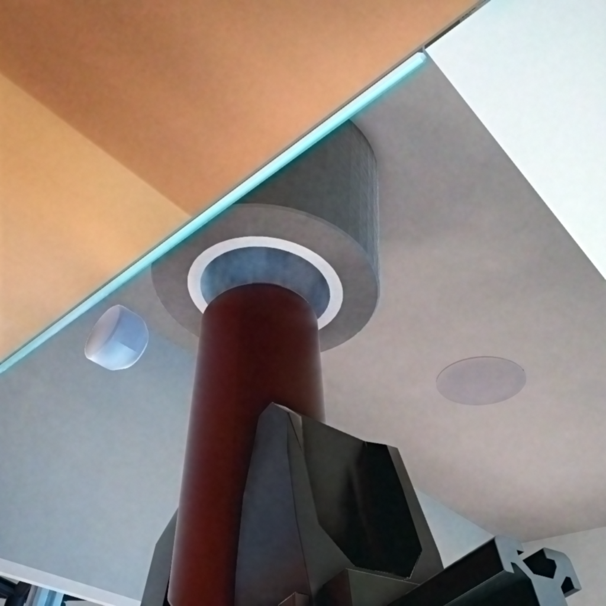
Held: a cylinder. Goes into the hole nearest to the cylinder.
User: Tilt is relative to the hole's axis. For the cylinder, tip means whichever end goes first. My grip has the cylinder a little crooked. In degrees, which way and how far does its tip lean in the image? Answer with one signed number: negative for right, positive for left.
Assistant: 5°
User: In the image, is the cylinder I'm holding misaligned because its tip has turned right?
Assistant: No
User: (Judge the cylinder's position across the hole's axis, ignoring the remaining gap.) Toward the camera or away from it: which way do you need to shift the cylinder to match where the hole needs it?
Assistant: Toward
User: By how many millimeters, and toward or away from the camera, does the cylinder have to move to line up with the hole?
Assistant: 3.8 mm toward the camera.
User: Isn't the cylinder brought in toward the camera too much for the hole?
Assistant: No
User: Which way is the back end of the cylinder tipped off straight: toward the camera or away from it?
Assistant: The back end is tipped toward the camera.
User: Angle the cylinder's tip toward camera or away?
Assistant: toward
